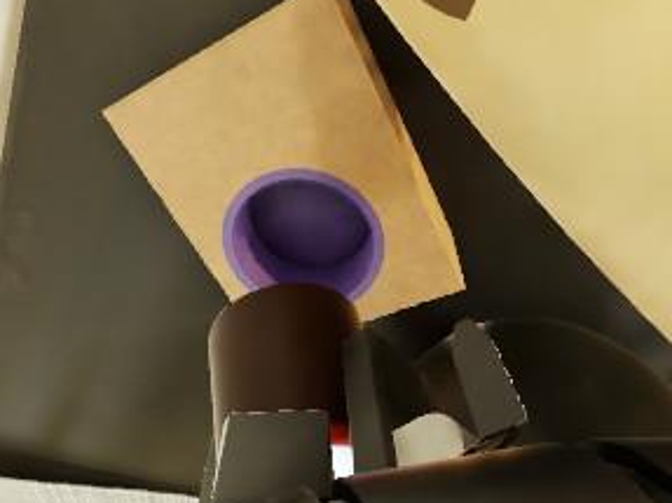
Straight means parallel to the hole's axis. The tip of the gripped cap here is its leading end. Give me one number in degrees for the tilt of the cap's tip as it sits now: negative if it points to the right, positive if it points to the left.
+19°
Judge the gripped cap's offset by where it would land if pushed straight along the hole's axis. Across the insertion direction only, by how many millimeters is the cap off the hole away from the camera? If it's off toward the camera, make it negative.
+7.1 mm
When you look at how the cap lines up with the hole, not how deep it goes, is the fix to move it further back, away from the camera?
No
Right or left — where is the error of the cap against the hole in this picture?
Right
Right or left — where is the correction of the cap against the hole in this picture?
Left
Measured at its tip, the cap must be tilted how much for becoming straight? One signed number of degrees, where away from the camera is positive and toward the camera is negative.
+7°
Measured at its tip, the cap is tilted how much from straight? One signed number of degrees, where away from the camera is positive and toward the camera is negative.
-7°
